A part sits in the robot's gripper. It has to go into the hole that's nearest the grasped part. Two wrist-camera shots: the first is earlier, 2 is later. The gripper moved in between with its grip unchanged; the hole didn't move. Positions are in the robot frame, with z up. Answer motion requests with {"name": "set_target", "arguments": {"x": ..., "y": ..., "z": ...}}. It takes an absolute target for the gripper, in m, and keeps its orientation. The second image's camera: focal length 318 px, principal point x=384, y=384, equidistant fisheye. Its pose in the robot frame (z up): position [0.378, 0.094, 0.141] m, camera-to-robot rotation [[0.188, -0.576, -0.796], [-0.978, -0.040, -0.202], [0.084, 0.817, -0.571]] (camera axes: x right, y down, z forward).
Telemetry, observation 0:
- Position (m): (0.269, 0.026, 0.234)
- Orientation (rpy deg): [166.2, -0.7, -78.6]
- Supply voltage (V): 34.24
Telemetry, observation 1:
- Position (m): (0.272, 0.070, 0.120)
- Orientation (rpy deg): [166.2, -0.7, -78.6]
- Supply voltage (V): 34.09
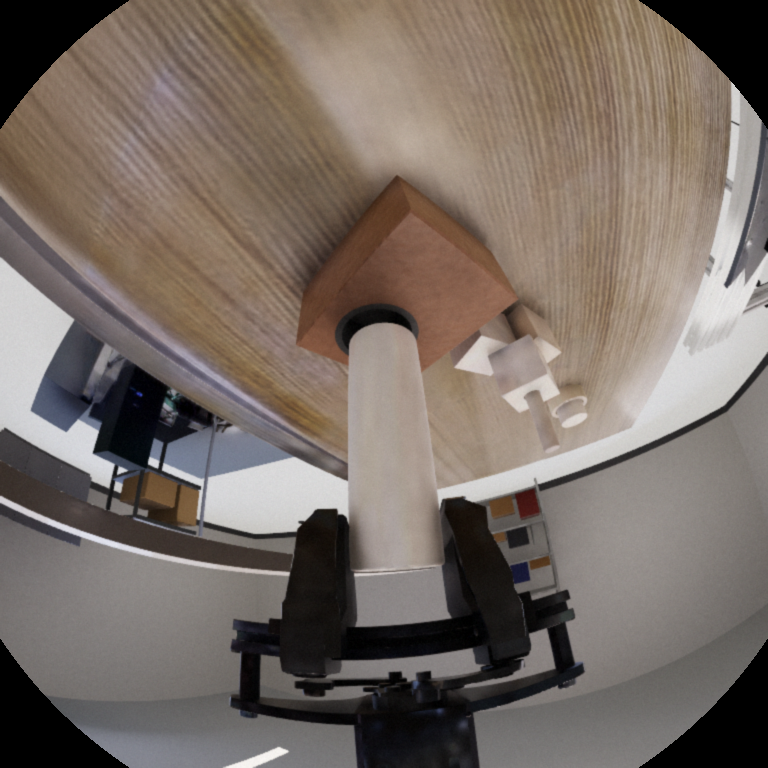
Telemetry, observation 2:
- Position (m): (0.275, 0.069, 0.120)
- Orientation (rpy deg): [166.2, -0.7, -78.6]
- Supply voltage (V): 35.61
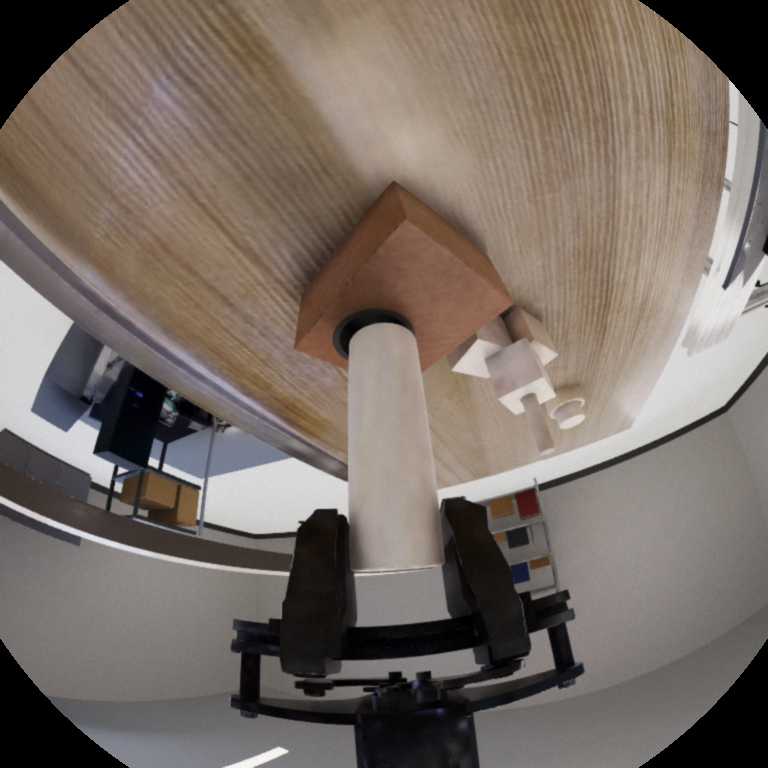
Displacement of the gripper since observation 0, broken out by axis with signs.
(0.006, 0.043, -0.114)
